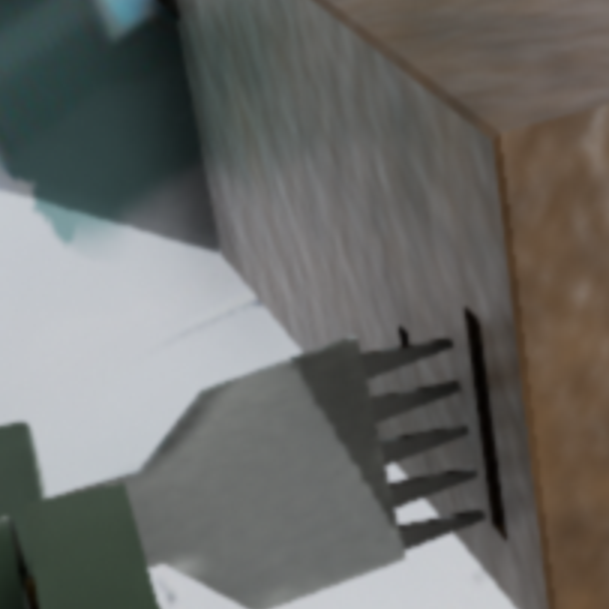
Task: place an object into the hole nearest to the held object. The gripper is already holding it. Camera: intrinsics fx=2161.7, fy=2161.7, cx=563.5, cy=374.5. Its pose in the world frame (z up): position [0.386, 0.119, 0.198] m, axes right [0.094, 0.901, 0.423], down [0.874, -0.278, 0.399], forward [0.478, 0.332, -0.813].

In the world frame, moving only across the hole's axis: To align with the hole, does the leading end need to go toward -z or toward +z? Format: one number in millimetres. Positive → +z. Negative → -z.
3
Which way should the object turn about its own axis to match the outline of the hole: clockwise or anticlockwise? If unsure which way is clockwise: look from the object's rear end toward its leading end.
Clockwise
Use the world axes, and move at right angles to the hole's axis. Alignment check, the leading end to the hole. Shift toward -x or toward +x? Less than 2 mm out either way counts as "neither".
neither
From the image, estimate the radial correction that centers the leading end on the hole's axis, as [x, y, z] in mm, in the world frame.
[-1.3, 0.0, 2.8]
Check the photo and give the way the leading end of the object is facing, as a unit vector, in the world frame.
[0.02, 1.00, -0.01]
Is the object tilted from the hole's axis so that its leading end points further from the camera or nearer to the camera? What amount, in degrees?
Further, 1 degree
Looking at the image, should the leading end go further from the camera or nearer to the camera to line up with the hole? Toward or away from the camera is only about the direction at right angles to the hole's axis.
Nearer
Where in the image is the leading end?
(469, 427)
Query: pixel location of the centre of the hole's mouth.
(486, 426)
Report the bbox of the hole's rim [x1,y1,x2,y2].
[463, 304, 507, 542]
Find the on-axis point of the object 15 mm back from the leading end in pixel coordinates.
(300, 478)
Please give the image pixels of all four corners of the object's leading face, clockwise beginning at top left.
(446, 336), (451, 337), (493, 517), (488, 515)
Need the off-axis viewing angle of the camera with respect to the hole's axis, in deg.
73 degrees
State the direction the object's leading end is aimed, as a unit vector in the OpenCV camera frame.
[0.90, -0.27, 0.35]
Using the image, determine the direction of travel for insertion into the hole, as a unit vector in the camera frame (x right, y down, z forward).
[0.90, -0.28, 0.33]
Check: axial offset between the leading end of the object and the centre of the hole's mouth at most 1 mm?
Yes
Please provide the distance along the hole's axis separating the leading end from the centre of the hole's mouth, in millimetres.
0 mm
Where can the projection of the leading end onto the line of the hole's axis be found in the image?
(481, 427)
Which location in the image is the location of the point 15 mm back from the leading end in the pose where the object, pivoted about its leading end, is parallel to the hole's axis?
(300, 480)
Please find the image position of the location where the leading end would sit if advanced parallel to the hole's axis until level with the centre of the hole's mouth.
(474, 425)
